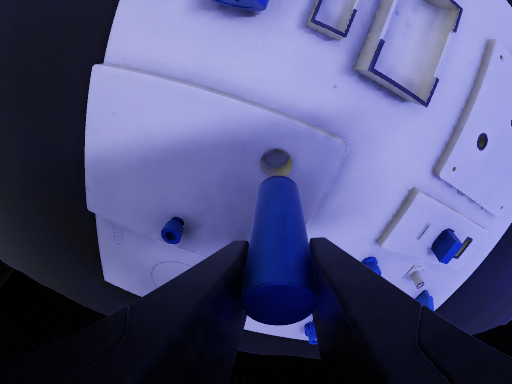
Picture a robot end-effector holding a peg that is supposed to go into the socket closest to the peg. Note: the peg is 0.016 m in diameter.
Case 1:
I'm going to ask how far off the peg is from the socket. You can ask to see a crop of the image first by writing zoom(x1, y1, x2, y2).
zoom(170, 50, 450, 330)
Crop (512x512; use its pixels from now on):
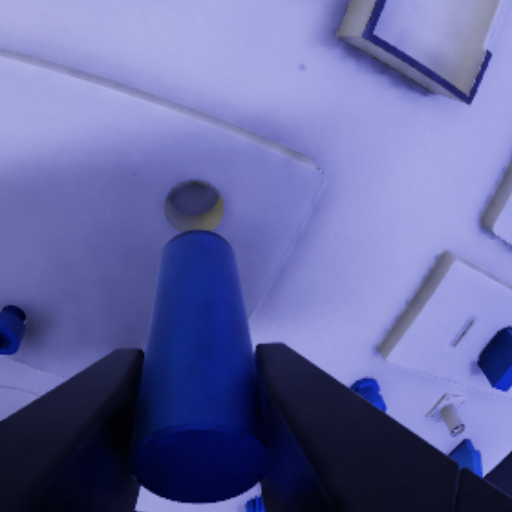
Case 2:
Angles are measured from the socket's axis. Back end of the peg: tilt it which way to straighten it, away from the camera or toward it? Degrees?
Away from the camera, 2°
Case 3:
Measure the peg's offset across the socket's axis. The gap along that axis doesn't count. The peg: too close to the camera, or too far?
Too close
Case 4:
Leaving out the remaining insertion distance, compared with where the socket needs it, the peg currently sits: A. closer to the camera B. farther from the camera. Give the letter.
A
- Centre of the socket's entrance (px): (194, 208)
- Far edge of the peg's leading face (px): (198, 297)
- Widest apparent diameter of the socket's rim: 59 px
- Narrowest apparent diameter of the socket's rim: 54 px
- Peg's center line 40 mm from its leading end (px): (199, 409)
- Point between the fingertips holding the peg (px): (210, 364)
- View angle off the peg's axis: 28°
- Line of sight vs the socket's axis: 22°
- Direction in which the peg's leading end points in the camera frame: [0.07, -0.46, 0.89]
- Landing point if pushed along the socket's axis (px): (195, 200)
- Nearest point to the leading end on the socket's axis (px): (196, 274)
